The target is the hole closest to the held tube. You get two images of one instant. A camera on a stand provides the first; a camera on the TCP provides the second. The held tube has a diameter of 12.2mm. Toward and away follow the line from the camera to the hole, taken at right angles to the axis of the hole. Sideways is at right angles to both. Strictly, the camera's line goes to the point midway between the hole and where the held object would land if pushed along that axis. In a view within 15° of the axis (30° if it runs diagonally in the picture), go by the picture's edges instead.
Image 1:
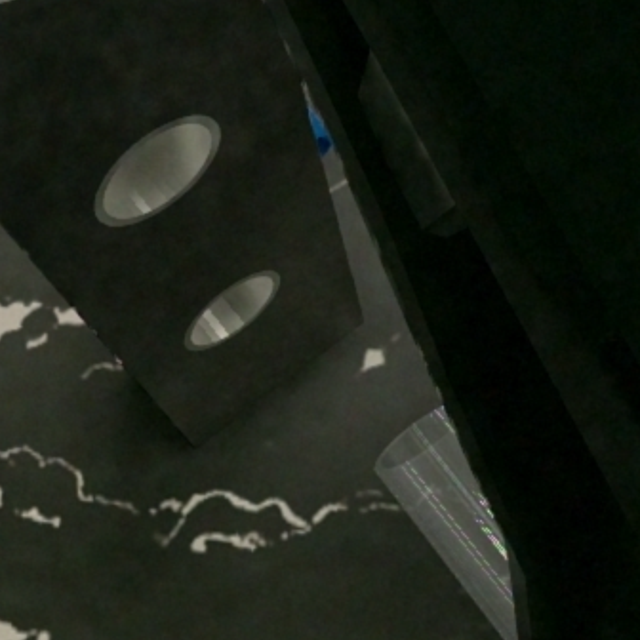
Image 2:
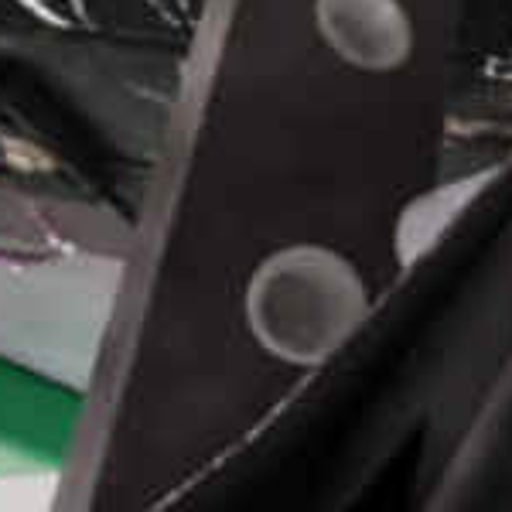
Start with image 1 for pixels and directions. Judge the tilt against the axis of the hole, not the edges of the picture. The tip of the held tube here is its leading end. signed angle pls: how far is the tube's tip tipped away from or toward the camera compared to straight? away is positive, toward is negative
+3°
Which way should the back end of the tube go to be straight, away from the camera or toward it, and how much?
Away from the camera, 3 degrees.
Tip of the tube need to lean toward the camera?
Yes
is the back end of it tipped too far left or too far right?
left
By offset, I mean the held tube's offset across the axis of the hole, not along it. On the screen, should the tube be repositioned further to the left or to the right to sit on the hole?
It should be repositioned further to the left.
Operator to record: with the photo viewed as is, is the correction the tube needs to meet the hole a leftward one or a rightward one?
Leftward
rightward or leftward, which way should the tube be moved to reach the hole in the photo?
leftward
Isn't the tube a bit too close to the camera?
Yes
